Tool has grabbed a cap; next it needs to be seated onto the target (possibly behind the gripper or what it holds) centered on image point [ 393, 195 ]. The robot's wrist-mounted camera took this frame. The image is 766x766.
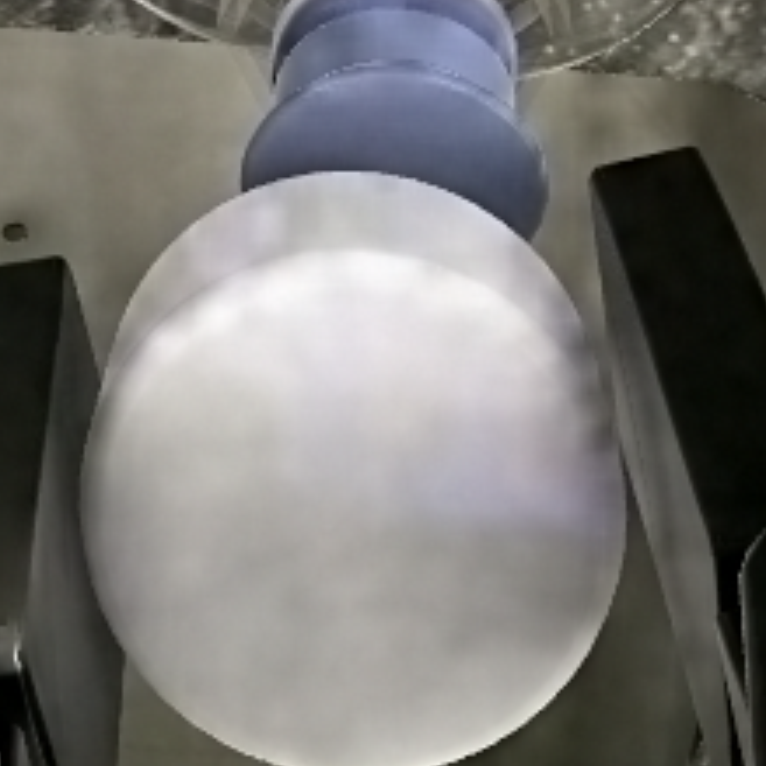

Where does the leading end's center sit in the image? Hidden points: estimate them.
(351, 412)

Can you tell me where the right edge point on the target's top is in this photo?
(552, 197)

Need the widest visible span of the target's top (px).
314

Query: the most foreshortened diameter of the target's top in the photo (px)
233

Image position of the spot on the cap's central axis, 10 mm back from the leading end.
(350, 472)

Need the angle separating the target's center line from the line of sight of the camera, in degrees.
42

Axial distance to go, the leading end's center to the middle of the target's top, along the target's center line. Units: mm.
12 mm

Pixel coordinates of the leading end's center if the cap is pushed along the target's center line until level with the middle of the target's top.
(351, 283)

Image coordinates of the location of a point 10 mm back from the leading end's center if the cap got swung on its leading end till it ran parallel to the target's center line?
(350, 537)

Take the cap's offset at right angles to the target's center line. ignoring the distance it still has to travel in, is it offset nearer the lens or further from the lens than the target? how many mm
further from the lens, 8 mm

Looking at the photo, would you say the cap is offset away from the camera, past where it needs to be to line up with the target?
Yes

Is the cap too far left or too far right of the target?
left

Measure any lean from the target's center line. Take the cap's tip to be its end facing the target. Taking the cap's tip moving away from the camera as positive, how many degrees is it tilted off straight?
27°

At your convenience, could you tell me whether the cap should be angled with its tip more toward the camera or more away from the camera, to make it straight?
Toward
